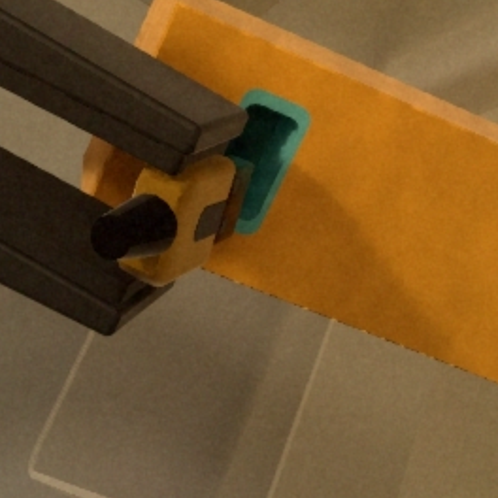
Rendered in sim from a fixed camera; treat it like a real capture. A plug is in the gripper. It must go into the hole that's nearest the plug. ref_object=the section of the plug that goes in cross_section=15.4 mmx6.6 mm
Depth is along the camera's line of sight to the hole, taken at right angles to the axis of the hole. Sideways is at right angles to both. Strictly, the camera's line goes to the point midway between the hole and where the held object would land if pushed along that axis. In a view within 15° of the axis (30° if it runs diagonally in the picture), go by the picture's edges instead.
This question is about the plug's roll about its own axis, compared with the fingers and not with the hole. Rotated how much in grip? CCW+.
+7°

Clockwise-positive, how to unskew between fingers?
+7°

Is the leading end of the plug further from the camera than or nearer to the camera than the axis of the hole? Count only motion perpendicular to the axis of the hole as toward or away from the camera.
Further

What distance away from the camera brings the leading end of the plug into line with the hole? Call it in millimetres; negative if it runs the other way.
-2

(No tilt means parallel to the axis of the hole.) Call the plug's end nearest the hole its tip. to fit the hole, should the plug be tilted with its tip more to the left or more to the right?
left

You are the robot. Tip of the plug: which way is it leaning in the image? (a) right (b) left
a

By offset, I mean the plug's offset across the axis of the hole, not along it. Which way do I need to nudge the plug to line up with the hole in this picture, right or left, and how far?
Right, 5 mm

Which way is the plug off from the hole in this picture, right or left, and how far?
Left, 5 mm

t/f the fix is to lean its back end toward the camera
false

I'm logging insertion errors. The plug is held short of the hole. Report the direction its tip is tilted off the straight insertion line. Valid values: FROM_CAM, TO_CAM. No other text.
FROM_CAM

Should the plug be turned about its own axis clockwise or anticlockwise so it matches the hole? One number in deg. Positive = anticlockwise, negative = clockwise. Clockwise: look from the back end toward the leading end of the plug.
-8
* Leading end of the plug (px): [230, 195]
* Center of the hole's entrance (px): [251, 163]
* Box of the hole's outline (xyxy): [200, 99, 302, 224]
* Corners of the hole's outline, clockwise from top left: [249, 99], [302, 122], [253, 224], [200, 203]
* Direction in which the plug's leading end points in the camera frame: [0.38, 0.00, 0.93]
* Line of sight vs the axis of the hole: 20°
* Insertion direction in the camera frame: [-0.10, -0.21, 0.97]
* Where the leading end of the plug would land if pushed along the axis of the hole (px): [228, 188]
